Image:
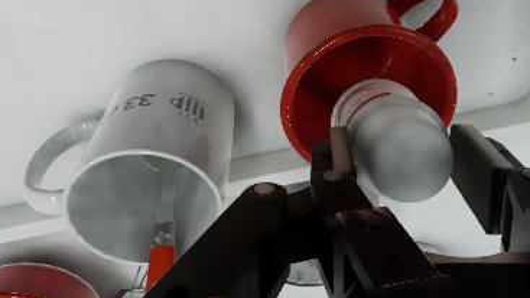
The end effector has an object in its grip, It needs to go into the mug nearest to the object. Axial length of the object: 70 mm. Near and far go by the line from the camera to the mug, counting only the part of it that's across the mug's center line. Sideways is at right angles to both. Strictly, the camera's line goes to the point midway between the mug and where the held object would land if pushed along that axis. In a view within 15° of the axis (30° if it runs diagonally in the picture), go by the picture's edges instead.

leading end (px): [377, 125]
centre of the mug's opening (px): [369, 110]
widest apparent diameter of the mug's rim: 163 px
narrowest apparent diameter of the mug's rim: 133 px
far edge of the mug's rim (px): [394, 167]
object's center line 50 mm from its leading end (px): [398, 148]
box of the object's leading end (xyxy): [331, 78, 424, 171]
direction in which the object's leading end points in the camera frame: [0.05, -0.04, 1.00]
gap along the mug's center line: 0.0139 m
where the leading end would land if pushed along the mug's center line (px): [371, 110]
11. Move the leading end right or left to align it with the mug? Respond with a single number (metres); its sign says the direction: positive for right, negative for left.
-0.0006
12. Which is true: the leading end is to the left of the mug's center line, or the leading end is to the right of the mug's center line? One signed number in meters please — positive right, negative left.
+0.0006
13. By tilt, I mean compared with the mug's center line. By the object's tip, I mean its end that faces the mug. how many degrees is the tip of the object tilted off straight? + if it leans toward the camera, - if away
-25°
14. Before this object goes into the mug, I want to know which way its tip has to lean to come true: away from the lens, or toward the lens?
Toward the lens
